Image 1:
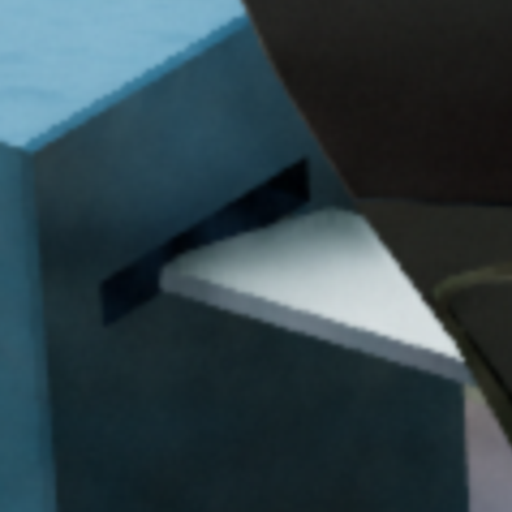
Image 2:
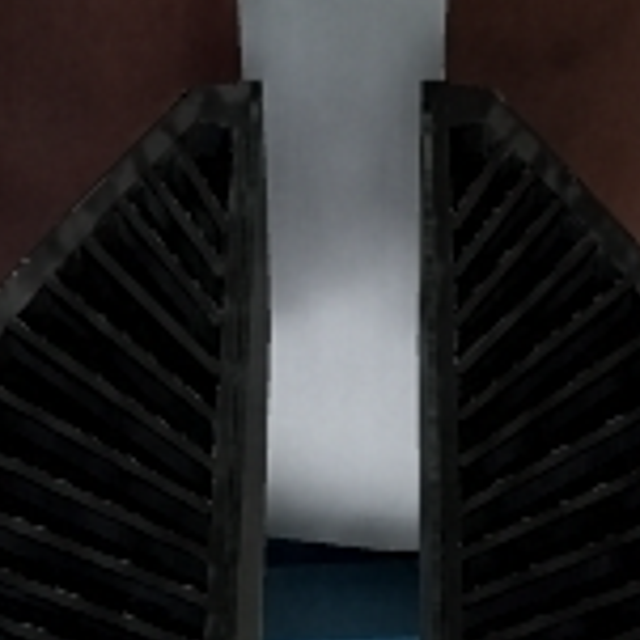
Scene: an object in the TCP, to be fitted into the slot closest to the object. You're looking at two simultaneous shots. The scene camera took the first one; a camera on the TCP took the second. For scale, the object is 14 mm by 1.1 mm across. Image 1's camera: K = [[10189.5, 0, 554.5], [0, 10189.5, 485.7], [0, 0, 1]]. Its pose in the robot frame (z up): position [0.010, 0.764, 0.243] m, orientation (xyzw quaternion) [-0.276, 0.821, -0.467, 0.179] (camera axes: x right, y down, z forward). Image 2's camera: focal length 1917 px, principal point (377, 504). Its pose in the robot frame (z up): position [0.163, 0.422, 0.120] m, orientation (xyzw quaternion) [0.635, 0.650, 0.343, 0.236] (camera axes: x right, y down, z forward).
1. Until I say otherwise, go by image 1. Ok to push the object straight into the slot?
Not yet. Tilt the object's rear end 2° toward the bottom of the picture and 3° nearer to the camera, pivoting on its leading end. Turn it 13° anticlockwise, as seen from its rear end. Then guide it straight in.
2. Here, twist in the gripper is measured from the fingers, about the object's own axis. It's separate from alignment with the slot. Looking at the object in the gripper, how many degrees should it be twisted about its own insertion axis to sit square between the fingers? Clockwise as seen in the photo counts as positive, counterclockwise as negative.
-6°
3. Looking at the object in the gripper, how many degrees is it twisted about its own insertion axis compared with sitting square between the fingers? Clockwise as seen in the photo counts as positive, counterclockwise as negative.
6°
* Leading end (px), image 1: (237, 244)
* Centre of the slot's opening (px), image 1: (206, 241)
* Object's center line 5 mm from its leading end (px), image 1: (323, 270)
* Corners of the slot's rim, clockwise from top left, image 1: (99, 282), (307, 155), (309, 201), (102, 328)
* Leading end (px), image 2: (344, 541)
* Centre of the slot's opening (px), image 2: (342, 552)
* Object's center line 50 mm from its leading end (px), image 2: (343, 78)
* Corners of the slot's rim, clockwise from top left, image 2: (256, 545), (424, 538), (428, 559), (258, 567)
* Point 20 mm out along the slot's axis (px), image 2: (359, 396)
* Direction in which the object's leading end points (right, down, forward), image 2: [-0.01, 0.66, 0.75]
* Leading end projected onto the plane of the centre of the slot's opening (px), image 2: (343, 556)
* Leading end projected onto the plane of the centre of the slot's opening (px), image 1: (205, 233)
